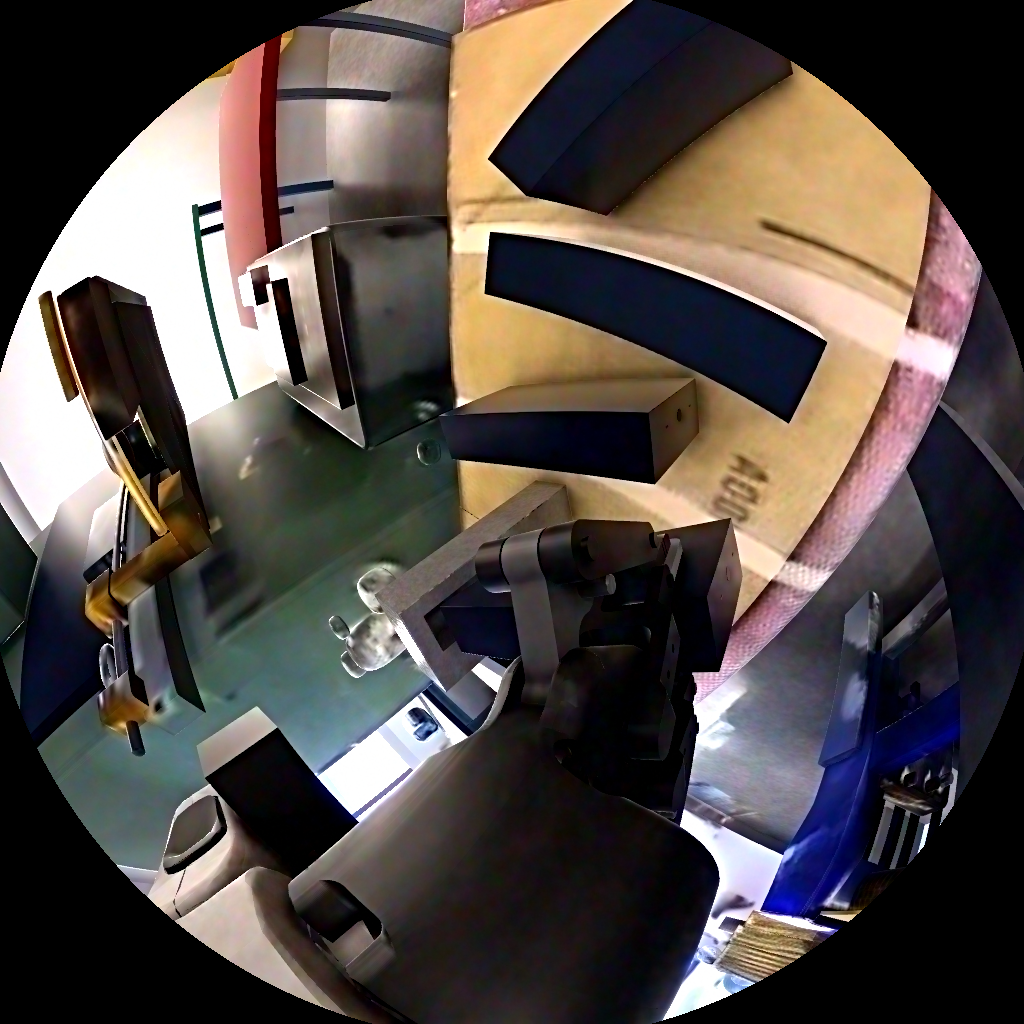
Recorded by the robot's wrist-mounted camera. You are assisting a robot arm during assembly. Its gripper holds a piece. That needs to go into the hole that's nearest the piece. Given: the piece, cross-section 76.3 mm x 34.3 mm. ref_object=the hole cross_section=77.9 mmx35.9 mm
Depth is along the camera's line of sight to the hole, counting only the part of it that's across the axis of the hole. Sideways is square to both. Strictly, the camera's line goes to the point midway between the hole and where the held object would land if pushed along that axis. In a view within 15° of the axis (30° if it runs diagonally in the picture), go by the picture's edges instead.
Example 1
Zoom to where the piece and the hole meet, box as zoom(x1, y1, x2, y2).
zoom(300, 440, 800, 940)
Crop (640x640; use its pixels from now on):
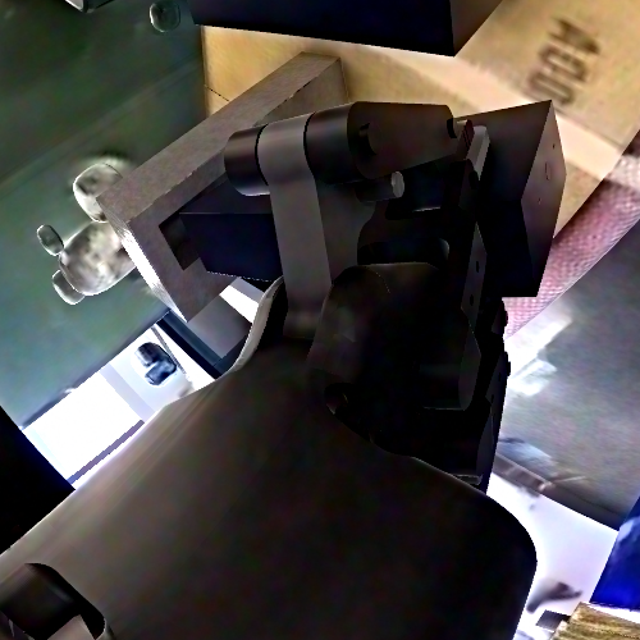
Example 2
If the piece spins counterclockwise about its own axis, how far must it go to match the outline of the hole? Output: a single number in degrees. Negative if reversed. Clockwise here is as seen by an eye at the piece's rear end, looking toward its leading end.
10
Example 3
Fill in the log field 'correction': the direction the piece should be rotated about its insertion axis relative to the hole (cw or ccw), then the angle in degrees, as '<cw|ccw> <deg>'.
ccw 10
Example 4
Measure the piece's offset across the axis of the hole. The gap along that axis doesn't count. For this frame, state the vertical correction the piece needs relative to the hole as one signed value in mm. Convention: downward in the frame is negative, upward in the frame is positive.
-5.2 mm
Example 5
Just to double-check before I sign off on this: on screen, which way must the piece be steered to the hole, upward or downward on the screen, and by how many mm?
Downward, 5.2 mm
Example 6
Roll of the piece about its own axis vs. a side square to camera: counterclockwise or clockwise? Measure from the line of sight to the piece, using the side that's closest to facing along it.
counterclockwise
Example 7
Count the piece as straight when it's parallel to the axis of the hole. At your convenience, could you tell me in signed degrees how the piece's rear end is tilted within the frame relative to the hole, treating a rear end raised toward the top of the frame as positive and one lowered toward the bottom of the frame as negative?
+18°
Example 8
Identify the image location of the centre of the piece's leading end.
x=243, y=205
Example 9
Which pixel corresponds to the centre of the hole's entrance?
x=223, y=205
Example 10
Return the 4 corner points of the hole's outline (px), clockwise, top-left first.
x=157, y=225, x=262, y=141, x=277, y=188, x=183, y=271
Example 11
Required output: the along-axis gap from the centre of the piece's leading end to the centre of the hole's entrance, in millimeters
15.0 mm
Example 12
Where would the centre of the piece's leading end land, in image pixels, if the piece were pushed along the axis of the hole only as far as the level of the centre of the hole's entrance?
x=225, y=196
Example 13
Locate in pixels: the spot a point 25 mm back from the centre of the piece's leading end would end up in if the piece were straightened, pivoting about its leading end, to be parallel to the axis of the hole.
x=277, y=221
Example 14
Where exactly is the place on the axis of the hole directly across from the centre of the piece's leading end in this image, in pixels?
x=241, y=215
